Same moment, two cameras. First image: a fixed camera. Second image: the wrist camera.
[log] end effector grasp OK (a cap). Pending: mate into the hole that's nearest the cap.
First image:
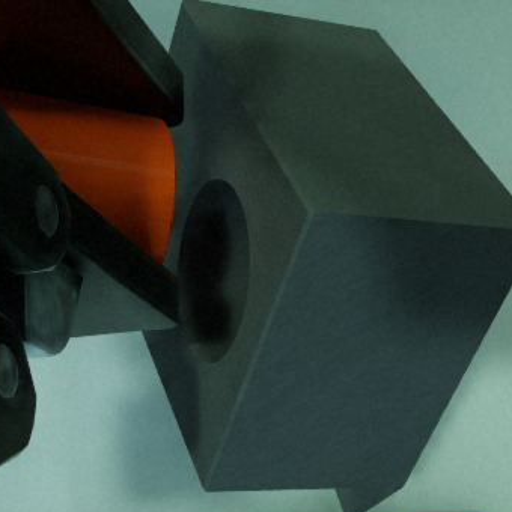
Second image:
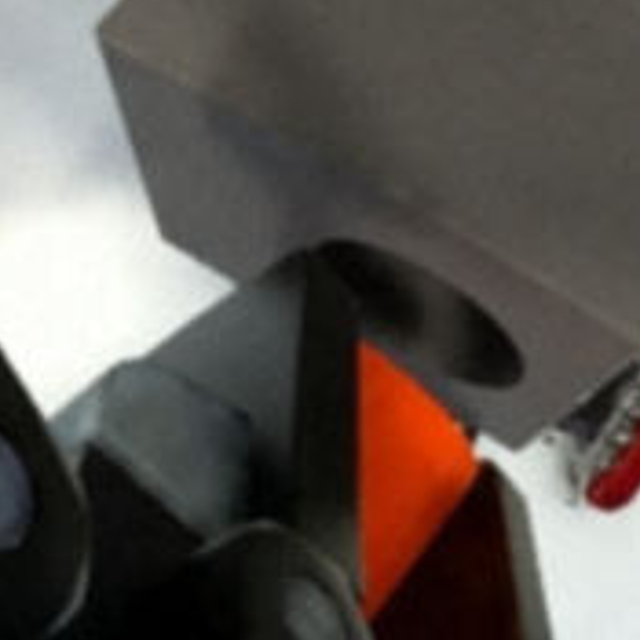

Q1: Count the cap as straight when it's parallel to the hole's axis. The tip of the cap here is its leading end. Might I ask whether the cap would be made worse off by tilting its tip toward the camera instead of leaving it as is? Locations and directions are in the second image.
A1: No

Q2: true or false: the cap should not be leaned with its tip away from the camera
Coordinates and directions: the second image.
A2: true

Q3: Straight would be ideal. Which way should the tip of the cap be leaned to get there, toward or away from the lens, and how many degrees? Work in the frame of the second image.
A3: Toward the lens, 2°

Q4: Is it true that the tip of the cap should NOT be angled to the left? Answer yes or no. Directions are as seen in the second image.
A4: no

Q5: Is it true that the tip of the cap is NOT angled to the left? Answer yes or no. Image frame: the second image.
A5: yes

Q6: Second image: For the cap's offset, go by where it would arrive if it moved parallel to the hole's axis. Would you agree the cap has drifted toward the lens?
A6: Yes
